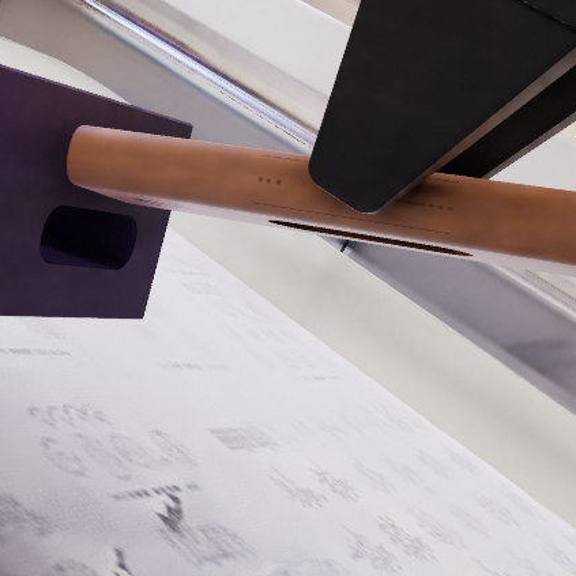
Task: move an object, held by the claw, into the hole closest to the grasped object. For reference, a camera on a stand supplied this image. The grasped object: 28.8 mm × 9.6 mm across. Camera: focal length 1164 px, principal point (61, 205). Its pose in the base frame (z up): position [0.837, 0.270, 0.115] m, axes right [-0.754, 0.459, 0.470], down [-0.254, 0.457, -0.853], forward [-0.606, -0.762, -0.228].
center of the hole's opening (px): (91, 238)
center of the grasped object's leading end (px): (106, 165)
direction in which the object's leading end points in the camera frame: [-0.87, -0.15, 0.47]
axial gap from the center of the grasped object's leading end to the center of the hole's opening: 4.0 mm
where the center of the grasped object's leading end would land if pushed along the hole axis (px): (87, 160)
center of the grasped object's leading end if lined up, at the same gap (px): (109, 244)
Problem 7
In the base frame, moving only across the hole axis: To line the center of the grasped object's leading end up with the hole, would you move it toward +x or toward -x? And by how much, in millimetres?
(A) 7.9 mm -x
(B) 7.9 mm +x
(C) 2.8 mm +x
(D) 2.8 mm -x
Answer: A
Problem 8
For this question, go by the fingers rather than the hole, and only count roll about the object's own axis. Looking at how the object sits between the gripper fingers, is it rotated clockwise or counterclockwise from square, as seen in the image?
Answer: Clockwise
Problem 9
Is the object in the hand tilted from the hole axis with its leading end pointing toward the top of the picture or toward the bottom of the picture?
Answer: down
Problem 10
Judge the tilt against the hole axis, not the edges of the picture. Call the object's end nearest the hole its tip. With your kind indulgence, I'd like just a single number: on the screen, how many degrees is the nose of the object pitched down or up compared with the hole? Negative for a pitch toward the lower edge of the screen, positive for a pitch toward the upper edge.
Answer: -6°
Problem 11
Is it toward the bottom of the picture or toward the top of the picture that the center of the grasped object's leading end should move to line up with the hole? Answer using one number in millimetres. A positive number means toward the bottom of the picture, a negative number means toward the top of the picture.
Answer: 12.7
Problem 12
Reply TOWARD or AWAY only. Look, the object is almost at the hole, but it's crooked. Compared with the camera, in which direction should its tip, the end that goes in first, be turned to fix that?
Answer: AWAY
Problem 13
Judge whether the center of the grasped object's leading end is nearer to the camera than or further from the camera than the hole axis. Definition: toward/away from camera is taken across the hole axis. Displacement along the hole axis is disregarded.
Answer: nearer
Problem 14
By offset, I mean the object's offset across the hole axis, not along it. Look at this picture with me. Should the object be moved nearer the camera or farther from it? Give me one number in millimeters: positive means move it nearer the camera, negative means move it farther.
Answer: -7.8 mm
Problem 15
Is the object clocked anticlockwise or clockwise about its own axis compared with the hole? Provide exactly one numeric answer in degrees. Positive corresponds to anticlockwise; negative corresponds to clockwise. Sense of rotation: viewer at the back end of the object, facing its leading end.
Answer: -4
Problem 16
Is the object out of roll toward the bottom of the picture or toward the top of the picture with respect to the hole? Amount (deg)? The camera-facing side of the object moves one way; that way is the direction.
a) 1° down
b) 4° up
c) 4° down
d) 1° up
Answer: b
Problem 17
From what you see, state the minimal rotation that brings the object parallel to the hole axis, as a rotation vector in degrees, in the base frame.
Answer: [-6, 0, -7]
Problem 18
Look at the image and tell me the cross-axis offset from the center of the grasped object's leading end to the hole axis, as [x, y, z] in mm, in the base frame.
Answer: [-7.9, 1.5, -12.6]
